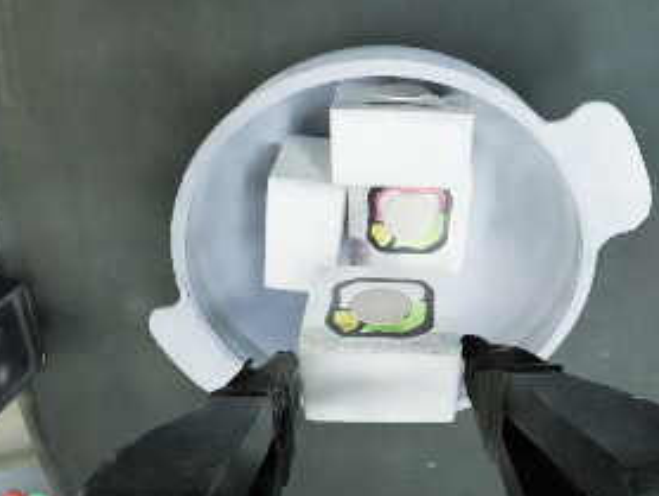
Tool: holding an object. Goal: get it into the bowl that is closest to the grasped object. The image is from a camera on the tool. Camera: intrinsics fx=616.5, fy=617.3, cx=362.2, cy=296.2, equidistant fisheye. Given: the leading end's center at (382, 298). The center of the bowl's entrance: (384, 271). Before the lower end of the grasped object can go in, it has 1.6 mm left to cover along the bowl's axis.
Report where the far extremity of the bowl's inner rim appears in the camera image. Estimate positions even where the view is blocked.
(381, 415)

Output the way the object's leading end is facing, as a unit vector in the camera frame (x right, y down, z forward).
[0.04, -0.56, 0.83]

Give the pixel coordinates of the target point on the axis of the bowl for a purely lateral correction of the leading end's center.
(384, 275)

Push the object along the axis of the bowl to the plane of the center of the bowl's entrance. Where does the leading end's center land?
(382, 295)

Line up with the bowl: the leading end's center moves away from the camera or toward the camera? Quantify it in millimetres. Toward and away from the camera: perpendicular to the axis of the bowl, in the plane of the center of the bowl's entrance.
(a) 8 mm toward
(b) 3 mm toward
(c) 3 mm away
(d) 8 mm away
a

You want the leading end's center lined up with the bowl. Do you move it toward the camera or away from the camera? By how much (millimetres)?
toward, 8 mm

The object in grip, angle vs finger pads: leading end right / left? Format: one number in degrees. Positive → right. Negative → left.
5.8

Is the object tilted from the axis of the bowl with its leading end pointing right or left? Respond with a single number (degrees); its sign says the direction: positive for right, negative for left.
0.4

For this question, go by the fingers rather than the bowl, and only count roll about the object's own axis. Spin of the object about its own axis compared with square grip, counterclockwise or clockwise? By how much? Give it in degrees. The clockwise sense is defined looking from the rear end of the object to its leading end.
counterclockwise, 0.1°

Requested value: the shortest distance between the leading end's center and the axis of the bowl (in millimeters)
8 mm
